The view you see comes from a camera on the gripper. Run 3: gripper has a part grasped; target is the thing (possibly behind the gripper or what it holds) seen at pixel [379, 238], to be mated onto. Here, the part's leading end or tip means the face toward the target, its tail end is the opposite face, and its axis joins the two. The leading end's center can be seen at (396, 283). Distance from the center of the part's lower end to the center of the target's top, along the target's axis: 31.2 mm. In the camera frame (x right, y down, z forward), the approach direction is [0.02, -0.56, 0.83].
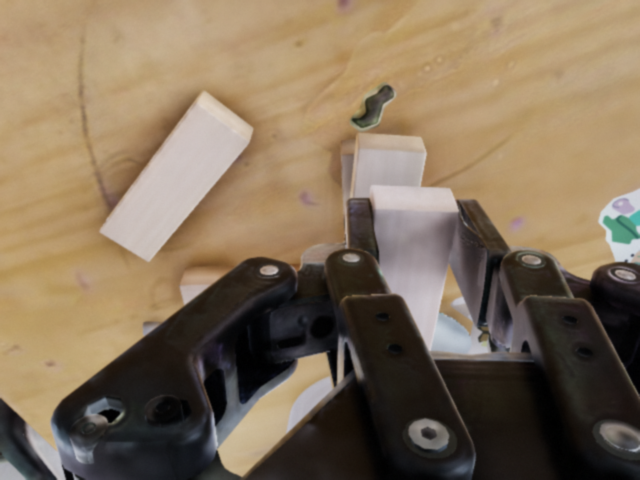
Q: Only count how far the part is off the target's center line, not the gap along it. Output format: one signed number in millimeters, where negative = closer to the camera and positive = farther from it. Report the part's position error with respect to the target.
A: -2.2
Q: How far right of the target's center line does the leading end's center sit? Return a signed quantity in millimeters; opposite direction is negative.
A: +3.8
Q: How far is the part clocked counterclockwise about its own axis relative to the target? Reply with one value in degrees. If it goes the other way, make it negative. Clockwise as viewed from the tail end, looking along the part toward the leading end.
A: +1
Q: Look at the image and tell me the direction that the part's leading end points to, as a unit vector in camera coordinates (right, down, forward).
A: [0.01, -0.56, 0.83]
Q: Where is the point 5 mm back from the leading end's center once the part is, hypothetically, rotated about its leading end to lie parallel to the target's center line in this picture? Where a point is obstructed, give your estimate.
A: (397, 292)
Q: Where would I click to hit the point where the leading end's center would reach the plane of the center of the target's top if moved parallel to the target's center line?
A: (388, 233)
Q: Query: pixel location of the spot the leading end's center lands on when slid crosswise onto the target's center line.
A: (385, 289)
